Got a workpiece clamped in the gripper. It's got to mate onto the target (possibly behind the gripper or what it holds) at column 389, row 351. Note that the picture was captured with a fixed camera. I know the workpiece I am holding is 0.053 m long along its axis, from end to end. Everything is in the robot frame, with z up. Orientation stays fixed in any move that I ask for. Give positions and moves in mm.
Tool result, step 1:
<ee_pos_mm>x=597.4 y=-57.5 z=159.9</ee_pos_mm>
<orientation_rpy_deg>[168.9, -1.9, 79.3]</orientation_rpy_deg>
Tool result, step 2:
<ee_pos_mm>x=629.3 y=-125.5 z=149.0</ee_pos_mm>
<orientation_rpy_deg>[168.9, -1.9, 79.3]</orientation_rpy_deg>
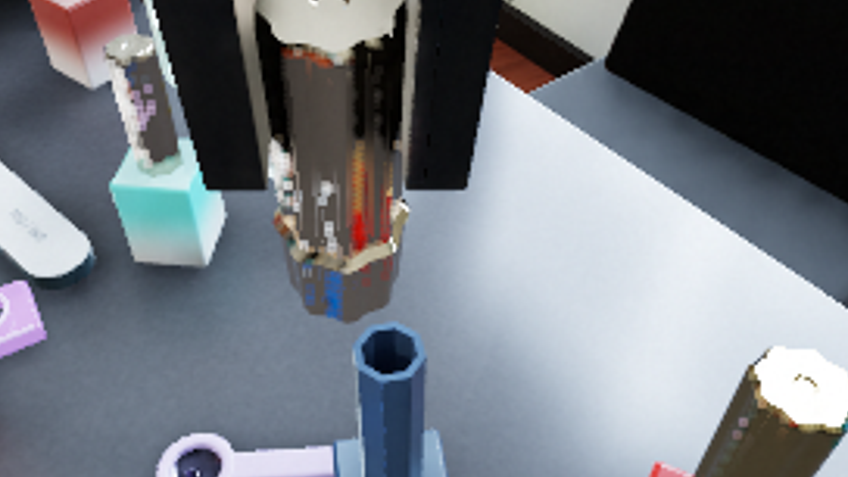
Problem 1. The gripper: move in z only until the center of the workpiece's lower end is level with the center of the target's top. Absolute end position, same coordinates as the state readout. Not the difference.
x=629.3 y=-125.5 z=122.4
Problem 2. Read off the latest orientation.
[168.9, -1.9, 79.3]
